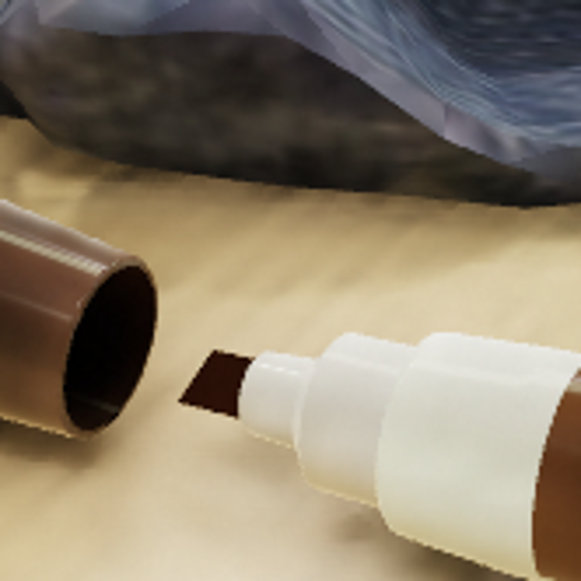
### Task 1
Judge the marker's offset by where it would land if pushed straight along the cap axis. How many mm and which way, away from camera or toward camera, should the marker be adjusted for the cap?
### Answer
3.5 mm toward the camera.

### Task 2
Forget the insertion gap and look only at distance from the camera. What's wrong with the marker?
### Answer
Too far from the camera.

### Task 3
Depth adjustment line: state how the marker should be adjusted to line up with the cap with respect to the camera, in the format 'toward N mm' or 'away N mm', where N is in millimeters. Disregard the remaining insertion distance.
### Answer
toward 3.5 mm

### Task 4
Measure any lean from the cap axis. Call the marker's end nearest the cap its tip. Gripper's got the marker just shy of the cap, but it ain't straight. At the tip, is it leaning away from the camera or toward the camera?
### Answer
Away

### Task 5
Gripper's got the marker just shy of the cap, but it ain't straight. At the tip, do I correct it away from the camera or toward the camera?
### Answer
Toward

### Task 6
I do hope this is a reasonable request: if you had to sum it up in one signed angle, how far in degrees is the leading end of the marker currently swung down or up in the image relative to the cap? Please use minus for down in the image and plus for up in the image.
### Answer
-4°

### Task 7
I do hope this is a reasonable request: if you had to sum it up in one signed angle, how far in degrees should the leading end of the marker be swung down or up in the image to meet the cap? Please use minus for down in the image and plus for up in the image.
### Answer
+4°
